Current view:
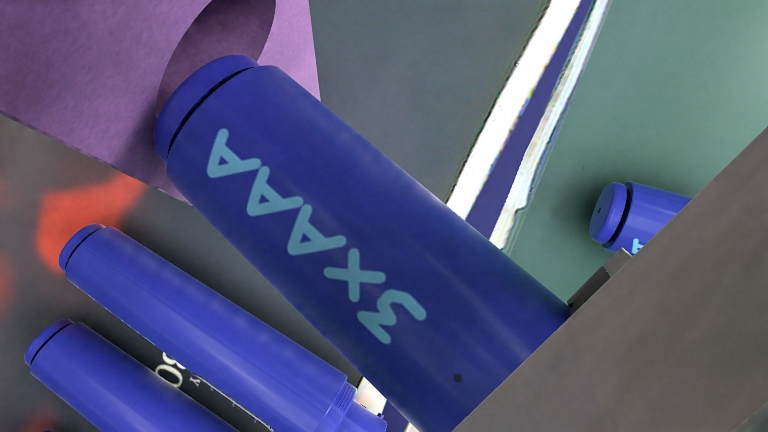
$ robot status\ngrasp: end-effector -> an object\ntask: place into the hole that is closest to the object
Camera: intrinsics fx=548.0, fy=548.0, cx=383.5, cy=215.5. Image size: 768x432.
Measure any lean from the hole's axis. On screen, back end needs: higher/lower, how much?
Higher, 7°
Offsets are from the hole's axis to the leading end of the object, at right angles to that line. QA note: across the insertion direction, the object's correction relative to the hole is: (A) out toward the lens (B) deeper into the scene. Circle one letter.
B
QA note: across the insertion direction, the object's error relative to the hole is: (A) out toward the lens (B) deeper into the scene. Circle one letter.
A
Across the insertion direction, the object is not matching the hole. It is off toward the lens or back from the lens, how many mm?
Toward the lens, 1.0 mm.
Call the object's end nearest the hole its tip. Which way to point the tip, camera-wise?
Toward the camera.
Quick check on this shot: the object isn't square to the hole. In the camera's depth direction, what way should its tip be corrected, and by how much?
Toward the camera, 5°
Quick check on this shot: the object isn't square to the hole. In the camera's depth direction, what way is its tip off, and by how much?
Away from the camera, 5°
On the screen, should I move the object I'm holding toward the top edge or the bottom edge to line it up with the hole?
top
